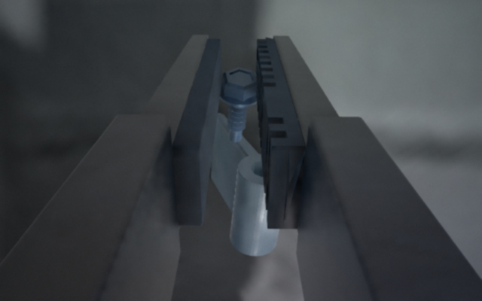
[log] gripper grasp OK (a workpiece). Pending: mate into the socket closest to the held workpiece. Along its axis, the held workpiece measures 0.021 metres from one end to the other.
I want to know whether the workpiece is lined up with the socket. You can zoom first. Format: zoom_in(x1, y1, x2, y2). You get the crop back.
zoom_in(160, 60, 320, 220)
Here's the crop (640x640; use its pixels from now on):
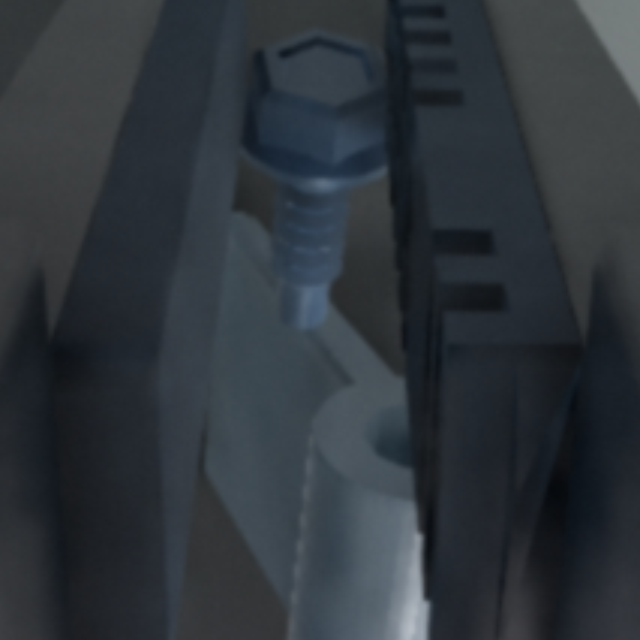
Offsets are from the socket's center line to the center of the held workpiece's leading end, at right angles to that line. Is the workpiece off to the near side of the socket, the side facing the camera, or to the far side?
near
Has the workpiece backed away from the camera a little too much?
No
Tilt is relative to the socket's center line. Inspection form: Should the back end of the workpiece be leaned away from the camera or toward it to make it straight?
The back end should be leaned 11° away from the camera.
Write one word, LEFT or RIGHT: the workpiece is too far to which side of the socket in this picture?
LEFT
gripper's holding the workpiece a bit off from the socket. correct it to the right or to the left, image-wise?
to the right
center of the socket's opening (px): (417, 436)
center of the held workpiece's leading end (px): (299, 328)
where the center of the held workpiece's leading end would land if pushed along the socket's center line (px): (287, 443)
